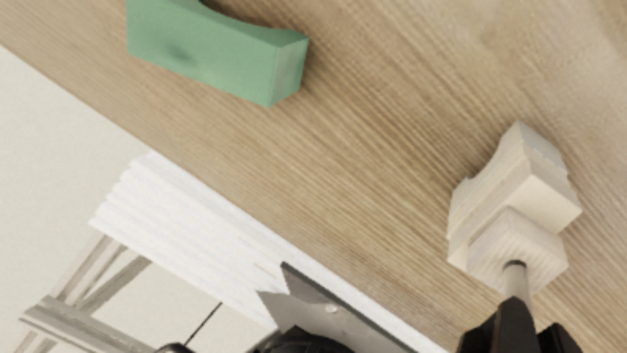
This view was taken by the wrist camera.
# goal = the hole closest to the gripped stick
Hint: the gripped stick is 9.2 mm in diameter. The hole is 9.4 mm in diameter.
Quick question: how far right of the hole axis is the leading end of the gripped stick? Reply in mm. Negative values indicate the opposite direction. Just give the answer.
0
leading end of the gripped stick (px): x=515, y=273
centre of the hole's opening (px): x=515, y=269
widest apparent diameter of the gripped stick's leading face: 24 px
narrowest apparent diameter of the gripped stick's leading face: 18 px
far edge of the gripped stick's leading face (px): x=516, y=281
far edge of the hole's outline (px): x=516, y=278
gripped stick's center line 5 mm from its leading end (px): x=516, y=282
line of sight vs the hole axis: 46 degrees
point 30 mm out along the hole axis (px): x=521, y=338
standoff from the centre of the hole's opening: 3 mm
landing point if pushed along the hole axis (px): x=514, y=266
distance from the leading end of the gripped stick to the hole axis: 2 mm
